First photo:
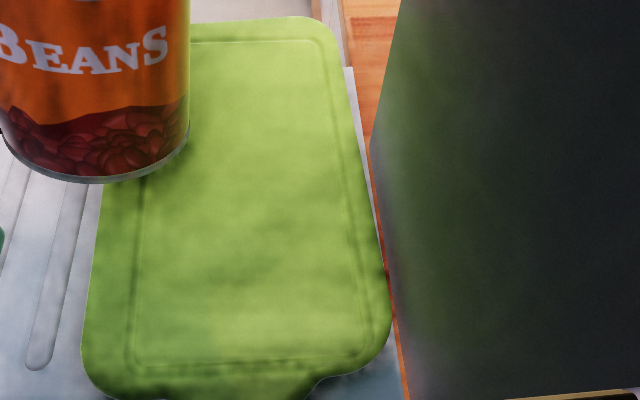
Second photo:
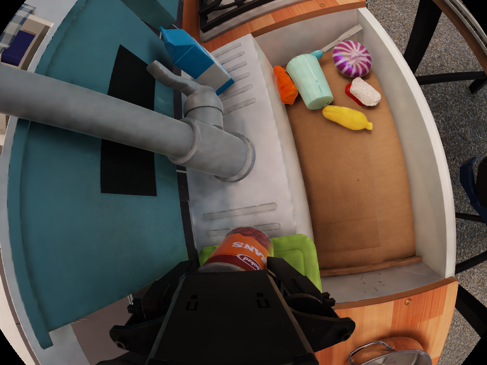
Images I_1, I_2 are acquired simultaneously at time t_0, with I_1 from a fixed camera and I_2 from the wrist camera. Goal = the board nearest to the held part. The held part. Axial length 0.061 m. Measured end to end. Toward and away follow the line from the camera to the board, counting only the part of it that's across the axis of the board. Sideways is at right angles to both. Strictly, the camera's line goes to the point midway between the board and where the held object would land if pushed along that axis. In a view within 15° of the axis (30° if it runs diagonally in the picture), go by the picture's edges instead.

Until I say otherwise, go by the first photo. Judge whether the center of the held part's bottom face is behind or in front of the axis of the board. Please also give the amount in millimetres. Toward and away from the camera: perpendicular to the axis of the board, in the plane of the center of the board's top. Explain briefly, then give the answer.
The first photo: leading end at (103, 121), board at (236, 167)
The second photo: leading end at (247, 250), board at (248, 281)
Let g be the gap along the axis, d the offset away from the first photo's camera, and s the offset to the right in the first photo
s ≈ -26.6 mm
In the first photo it looks 20.5 mm out along the axis: 0.56 g + 0.81 d + 0.16 s = 20.5
In the second photo it looks -17.7 mm out along the axis: 0.56 g - 0.8 d + 0.19 s = -17.7
Solving: g = 10.6 mm, d = 23.2 mm
=> behind, 23.2 mm
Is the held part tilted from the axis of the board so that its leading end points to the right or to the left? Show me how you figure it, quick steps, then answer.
Leading end at (103, 121)
30 mm back along its center line: (83, 15)
If it were straight, that would be at (39, 27)
The difference has a component of 44.4 px to the right
At about 5.15 px/mm, that's 44.4 / 5.15 = 8.6 mm
Its tail end leans asin(8.6 / 30) = 17° that way, so its leading end points to the left
=> left
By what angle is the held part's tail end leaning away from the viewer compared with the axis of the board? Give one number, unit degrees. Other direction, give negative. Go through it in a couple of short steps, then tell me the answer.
If it were straight, the held part would be seen about 45° from end-on
It's seen about 48° from end-on
Its tail end leans 48 - 45 = 3° away from the viewer, so its leading end points toward the viewer
=> 3
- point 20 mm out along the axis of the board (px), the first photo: (224, 122)
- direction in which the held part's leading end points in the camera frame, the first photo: [-0.25, 0.62, 0.75]
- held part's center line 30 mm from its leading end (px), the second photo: (239, 268)
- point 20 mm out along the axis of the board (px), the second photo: (239, 290)
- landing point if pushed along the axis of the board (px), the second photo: (252, 247)
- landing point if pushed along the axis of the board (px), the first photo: (118, 145)
